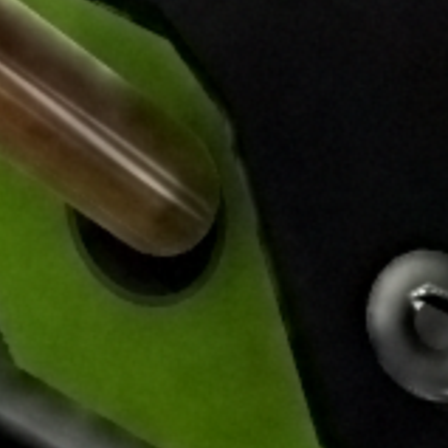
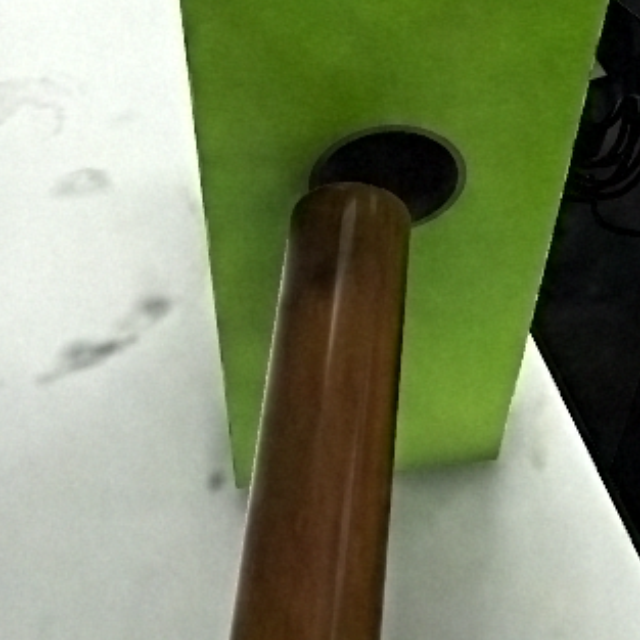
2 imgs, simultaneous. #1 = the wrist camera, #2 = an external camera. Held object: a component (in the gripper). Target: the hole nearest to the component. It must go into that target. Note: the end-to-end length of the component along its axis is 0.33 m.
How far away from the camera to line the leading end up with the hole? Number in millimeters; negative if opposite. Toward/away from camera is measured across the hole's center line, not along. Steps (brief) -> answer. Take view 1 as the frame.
View 1: leading end at [165, 190], hole at [144, 208]
View 2: leading end at [353, 205], hole at [388, 181]
Let g be the gap along the axis, d the offset away from view 1's camera, and s the offset downward in view 1
s ≈ -2.4 mm
In view 1 it looks -2.6 mm out along the axis: 0.37 g + 0.93 d + 0.01 s = -2.6
In view 2 it looks 2.6 mm out along the axis: 0.77 g + 0.42 d - 0.48 s = 2.6
Solving: g = 4.3 mm, d = -4.5 mm
So: 4.5
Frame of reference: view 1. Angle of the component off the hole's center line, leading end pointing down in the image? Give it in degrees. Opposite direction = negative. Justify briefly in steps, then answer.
Leading end at [165, 190]
30 mm back along its center line: [75, 124]
If it were straight, that would be at [72, 179]
The difference has a component of 54.8 px up in the image
At about 9.13 px/mm, that's 54.8 / 9.13 = 6.0 mm
Its tail end leans asin(6.0 / 30) = 12° that way, so its leading end points down in the image
So: 12
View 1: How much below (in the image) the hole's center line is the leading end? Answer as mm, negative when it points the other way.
-2.4
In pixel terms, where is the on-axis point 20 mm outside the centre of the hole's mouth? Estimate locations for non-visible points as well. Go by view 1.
[84, 202]
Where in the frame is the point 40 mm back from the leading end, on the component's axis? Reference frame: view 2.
[316, 537]
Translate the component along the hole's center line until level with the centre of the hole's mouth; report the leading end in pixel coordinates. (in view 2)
[352, 179]
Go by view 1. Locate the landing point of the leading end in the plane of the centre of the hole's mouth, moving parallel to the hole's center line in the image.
[177, 192]
